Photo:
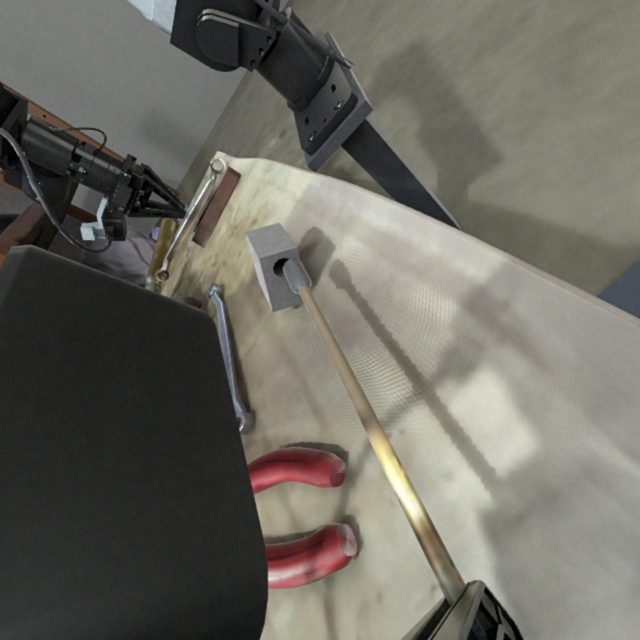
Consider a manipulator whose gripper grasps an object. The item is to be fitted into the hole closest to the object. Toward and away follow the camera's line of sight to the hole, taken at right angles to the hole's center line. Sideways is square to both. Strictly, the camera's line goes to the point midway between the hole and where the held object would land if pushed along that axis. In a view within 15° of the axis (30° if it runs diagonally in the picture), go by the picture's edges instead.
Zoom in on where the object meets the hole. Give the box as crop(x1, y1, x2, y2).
crop(240, 220, 340, 320)
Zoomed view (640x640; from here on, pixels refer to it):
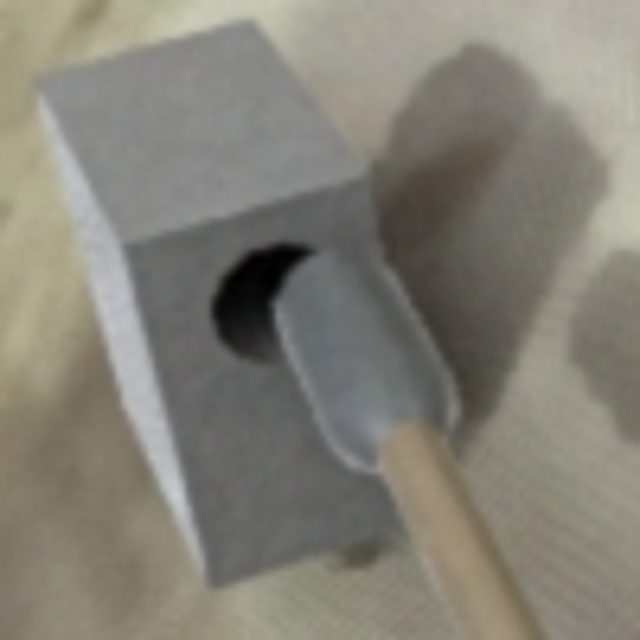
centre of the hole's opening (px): [277, 304]
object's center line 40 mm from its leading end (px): [446, 522]
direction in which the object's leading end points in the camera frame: [-0.32, -0.63, 0.70]
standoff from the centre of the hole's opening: 1.0 cm
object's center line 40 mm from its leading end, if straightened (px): [470, 508]
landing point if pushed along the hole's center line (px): [307, 260]

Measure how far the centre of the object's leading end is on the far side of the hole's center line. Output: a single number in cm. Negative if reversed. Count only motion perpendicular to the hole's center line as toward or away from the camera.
-0.3

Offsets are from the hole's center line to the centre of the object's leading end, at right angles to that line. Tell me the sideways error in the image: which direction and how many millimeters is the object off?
Right, 6 mm

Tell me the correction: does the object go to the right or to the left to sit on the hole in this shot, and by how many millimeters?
To the left, 6 millimeters
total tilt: 4°
